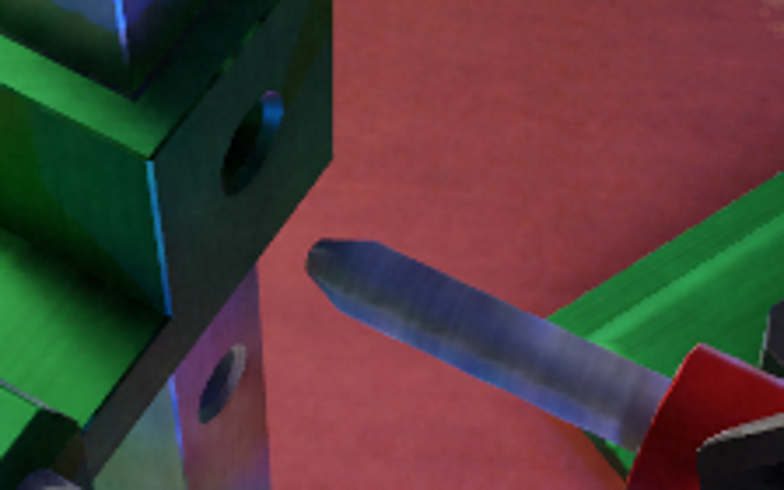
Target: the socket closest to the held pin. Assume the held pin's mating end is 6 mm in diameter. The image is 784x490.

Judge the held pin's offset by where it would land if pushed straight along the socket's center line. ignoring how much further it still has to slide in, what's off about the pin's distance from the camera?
it's too far
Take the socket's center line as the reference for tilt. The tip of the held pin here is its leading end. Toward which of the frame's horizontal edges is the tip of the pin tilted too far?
Toward the bottom edge
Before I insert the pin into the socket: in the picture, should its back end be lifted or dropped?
Dropped
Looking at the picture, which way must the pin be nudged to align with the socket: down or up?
Up
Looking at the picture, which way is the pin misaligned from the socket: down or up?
Down
